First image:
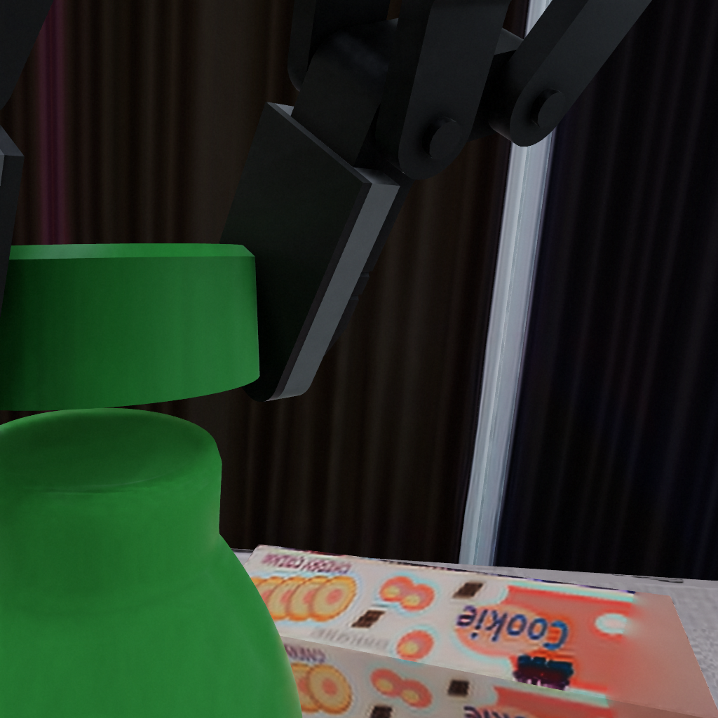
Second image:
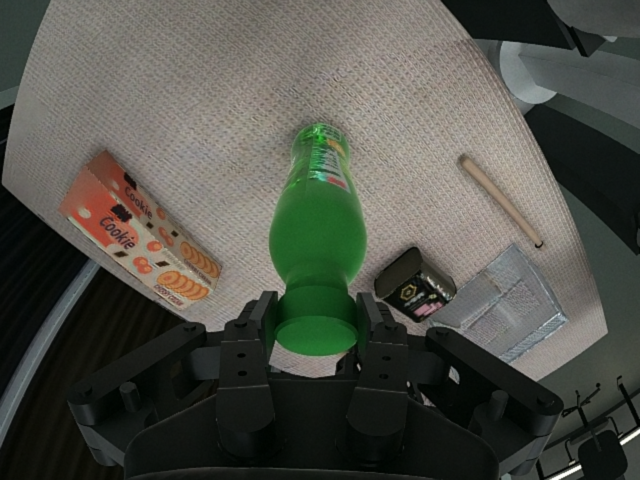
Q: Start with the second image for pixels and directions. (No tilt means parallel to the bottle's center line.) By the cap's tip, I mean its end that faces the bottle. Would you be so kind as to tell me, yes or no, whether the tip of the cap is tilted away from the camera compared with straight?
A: No
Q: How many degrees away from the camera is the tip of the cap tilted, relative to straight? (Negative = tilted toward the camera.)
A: -10°
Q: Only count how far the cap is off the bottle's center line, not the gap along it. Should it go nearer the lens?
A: No
